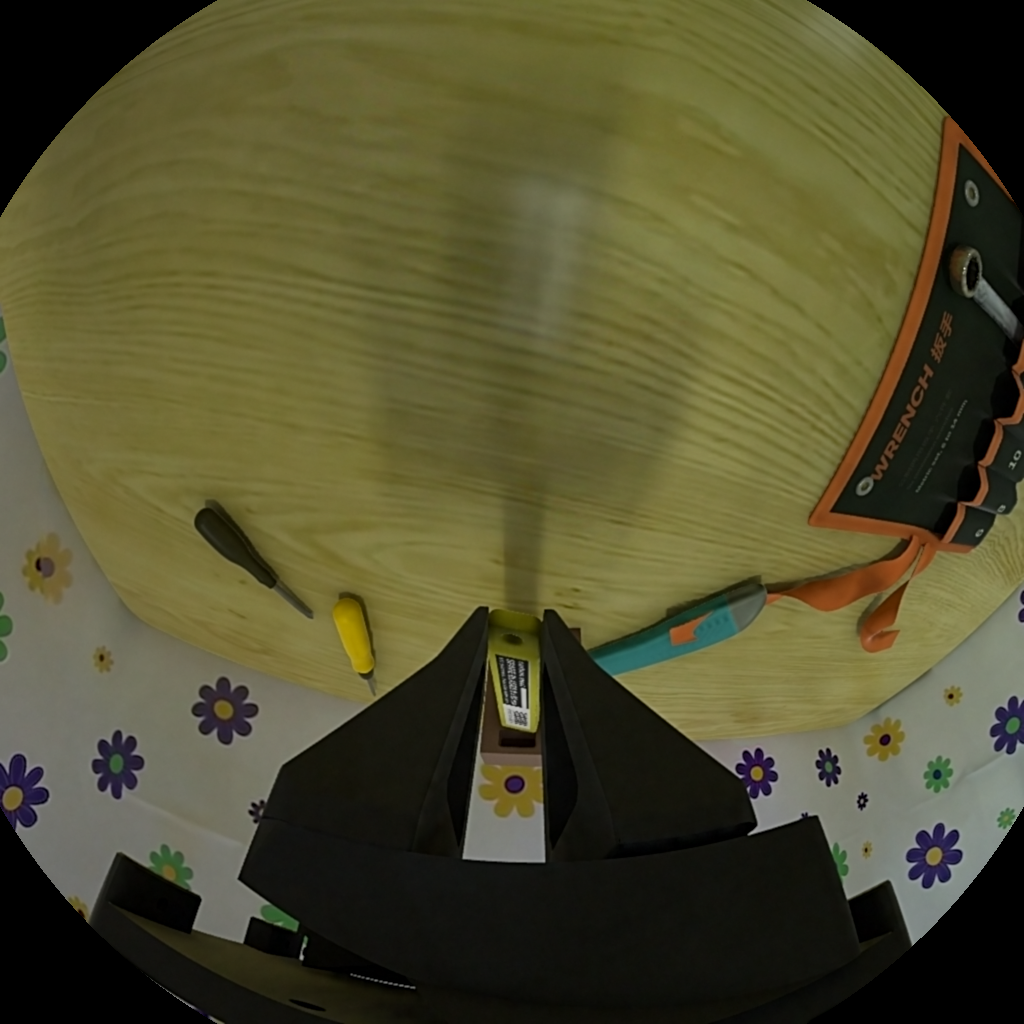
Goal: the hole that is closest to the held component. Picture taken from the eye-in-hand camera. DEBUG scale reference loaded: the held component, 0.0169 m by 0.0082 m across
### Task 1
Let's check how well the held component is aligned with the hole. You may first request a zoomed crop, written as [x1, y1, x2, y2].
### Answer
[460, 670, 590, 800]
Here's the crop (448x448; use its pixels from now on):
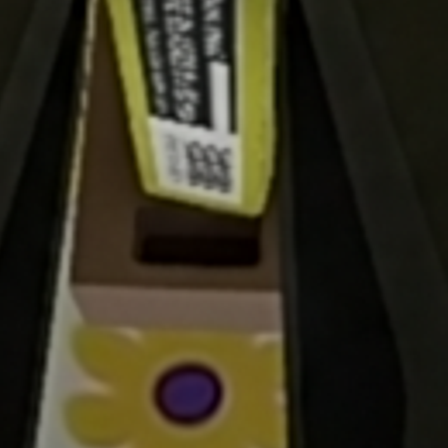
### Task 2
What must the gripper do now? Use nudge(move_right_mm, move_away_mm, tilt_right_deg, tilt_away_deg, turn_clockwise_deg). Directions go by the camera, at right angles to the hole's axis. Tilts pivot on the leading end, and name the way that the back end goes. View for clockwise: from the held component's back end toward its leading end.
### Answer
nudge(-2.3, -7.6, 0, 4, -11)
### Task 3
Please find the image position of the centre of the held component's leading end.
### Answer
[207, 180]
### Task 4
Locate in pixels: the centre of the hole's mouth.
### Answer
[197, 237]
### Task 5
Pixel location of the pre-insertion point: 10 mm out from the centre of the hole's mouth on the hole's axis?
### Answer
[194, 216]
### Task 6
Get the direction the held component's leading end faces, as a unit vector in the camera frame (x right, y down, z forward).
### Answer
[0.03, 0.71, 0.71]
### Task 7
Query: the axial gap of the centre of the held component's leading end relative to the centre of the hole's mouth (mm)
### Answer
3.1 mm
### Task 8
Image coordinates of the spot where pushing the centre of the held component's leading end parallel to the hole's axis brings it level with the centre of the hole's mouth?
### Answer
[208, 187]
